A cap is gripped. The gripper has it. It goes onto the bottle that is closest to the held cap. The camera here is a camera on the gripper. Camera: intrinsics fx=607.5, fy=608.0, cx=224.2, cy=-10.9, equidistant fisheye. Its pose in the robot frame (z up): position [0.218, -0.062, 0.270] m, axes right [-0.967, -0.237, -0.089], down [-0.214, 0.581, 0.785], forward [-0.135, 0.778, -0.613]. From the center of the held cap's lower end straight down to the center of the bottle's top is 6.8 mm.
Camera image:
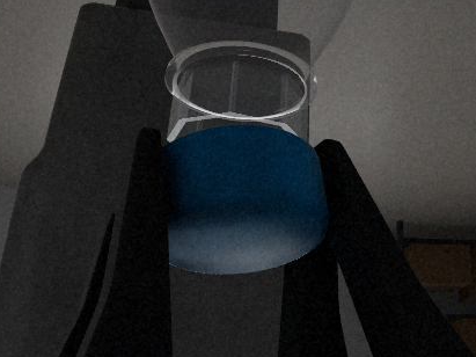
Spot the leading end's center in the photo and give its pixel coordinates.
[232, 174]
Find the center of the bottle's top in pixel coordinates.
[236, 143]
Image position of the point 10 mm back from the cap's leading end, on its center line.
[236, 221]
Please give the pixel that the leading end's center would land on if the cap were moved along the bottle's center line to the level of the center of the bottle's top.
[235, 141]
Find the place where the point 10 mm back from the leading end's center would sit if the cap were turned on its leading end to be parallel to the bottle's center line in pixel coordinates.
[227, 225]
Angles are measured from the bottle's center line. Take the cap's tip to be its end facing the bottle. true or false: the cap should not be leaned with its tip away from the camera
true
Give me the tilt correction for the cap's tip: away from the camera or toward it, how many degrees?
Toward the camera, 11°
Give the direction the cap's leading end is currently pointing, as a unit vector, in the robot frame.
[0.11, 0.22, -0.97]
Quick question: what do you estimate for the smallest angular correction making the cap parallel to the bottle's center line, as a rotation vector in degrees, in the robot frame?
[-13, 6, 0]
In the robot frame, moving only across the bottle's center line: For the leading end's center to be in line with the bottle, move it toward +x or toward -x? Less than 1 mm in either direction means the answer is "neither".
neither
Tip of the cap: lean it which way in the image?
Right
